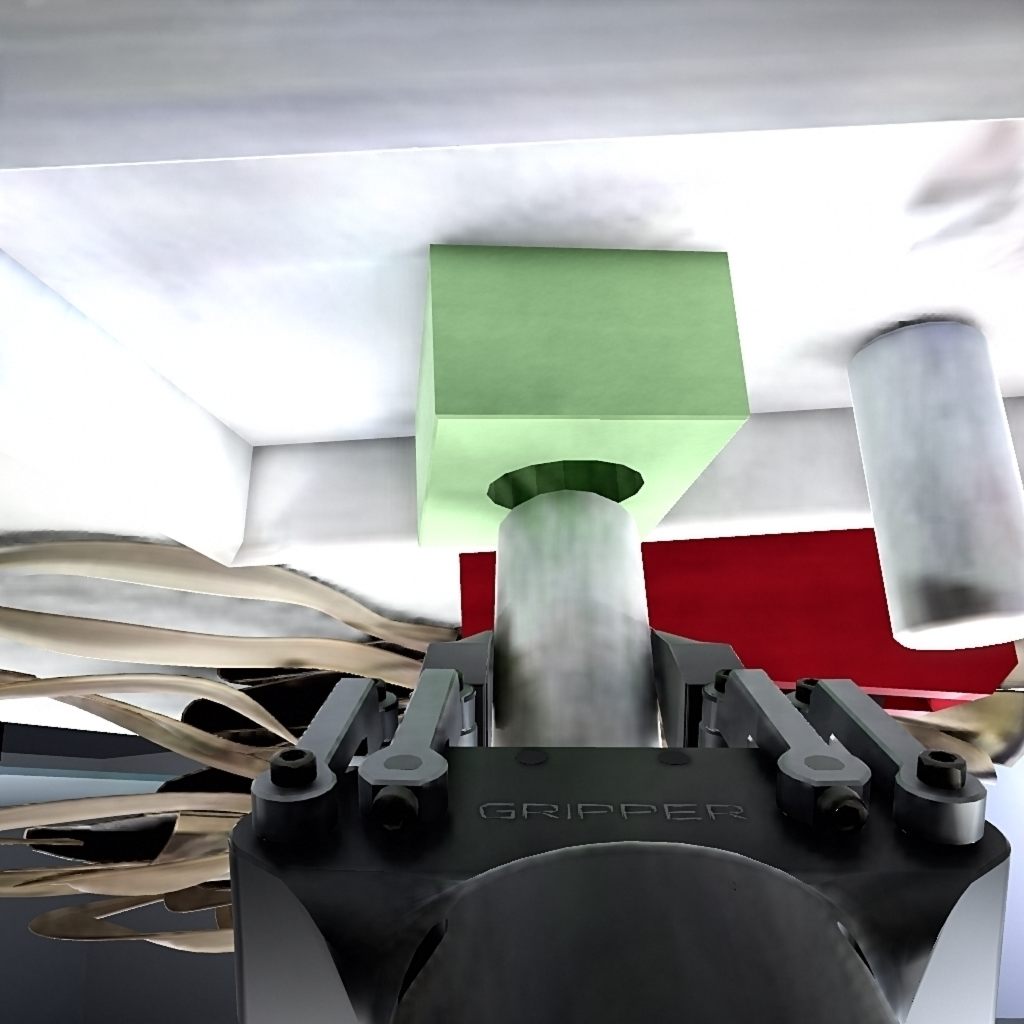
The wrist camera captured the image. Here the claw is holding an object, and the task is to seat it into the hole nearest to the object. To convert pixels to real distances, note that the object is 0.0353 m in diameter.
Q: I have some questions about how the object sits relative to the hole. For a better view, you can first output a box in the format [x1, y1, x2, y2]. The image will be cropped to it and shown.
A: [390, 440, 810, 860]
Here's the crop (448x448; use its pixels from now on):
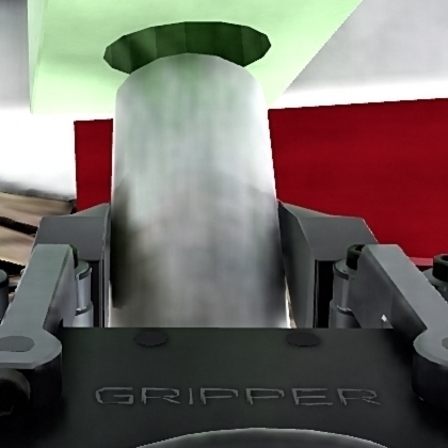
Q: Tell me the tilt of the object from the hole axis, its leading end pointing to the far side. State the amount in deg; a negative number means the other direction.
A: +25
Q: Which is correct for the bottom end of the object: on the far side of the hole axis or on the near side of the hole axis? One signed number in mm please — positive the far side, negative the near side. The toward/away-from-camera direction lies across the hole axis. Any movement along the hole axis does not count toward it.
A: +13.0
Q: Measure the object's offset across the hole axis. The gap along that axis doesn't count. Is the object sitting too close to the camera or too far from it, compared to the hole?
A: Too far
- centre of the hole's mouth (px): (187, 52)
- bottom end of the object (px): (189, 99)
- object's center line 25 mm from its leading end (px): (192, 183)
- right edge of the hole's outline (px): (271, 45)
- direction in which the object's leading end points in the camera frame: [0.01, -0.73, 0.68]
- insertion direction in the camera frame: [-0.05, -0.95, 0.32]
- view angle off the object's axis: 48°
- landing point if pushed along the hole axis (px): (187, 70)
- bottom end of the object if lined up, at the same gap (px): (189, 82)
